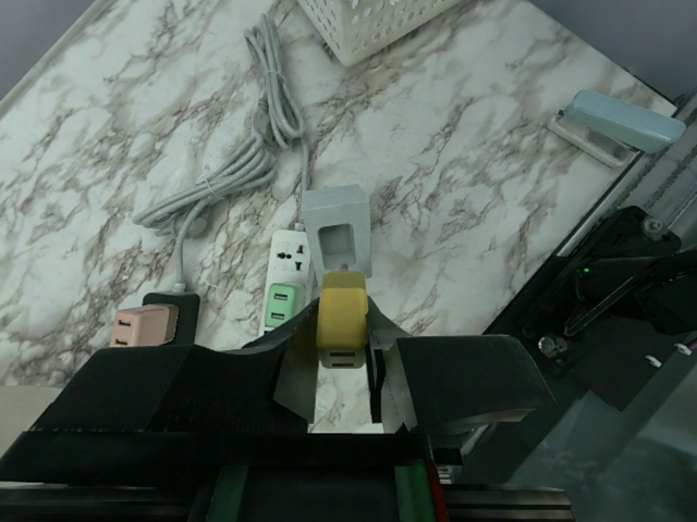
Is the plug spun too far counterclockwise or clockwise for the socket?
Clockwise
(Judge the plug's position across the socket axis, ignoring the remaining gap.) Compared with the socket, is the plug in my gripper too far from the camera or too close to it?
It's too close to the camera.
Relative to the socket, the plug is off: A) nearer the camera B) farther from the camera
A
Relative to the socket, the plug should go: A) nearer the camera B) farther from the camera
B
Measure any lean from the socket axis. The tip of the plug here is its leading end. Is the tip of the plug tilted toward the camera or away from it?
toward
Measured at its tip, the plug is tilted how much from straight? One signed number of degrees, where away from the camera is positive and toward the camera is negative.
-12.3°
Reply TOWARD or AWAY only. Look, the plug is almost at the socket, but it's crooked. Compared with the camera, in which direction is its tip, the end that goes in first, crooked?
TOWARD
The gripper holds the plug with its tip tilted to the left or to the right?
The tip is tilted to the right.
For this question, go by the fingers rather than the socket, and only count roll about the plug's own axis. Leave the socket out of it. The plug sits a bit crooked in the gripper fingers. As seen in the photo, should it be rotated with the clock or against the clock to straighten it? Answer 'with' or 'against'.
against
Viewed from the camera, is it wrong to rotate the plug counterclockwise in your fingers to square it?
No
